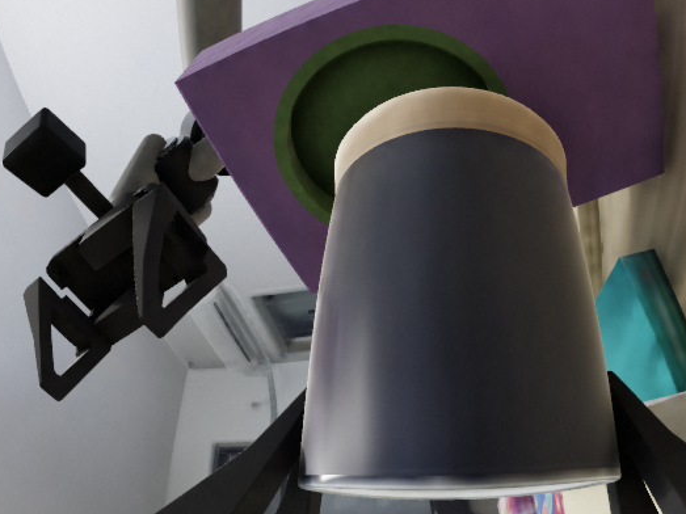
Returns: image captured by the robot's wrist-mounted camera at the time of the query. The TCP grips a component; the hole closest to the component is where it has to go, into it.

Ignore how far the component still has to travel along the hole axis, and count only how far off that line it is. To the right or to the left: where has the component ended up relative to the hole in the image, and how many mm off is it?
To the right, 17 mm
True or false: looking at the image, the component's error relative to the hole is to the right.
True
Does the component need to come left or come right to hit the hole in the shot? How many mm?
Left, 17 mm
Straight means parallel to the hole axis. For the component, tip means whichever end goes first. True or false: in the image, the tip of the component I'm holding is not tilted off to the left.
True
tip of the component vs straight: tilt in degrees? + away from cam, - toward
-14°
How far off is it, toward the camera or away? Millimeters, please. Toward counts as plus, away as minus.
-7 mm
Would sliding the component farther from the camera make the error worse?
Yes
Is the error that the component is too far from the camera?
Yes
